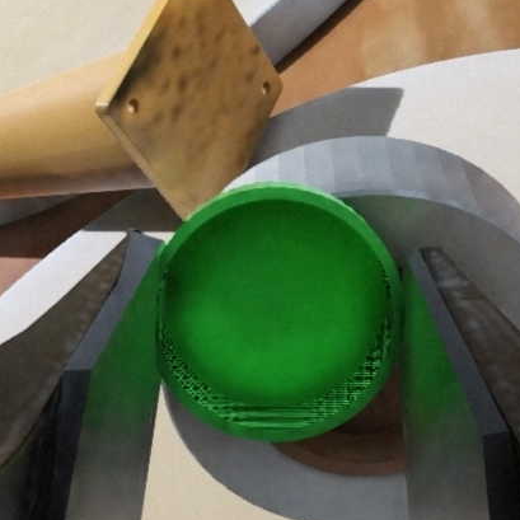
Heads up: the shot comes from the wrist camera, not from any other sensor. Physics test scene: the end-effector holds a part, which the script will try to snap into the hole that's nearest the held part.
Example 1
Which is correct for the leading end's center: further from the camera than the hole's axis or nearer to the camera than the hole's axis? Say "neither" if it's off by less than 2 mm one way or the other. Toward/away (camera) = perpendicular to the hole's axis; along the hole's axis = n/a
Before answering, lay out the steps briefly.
Leading end at x=273, y=297, hole at x=368, y=376
Gap along the axis ≈ 5.4 mm
Pushed straight in, it lands at x=273, y=276
Its miss has a component of 106.7 px nearer to the camera
Scale that way ≈ 5.74 px/mm
Offset = 106.7 / 5.74 = 18.6 mm
So: Nearer

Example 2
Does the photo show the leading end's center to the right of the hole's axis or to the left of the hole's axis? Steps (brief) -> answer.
Leading end at x=273, y=297, hole at x=368, y=376
Gap along the axis ≈ 5.4 mm
Pushed straight in, it lands at x=273, y=276
Its miss has a component of 86.6 px to the left
Scale that way ≈ 6.89 px/mm
Offset = 86.6 / 6.89 = 12.6 mm
So: Left

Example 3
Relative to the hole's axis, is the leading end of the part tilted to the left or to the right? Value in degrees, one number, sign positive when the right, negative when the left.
-2

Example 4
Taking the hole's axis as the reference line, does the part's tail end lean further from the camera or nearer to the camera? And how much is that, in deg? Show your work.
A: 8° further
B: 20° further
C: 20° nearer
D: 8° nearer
If it were straight, the part would be seen about 32° from end-on
It's seen about 12° from end-on
Its tail end leans 32 - 12 = 20° nearer to the camera, so its leading end points further from the camera
So: C
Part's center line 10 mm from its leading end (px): x=274, y=313
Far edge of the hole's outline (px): x=373, y=463
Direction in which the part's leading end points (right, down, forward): [-0.01, -0.15, 0.99]
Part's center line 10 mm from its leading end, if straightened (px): x=274, y=338
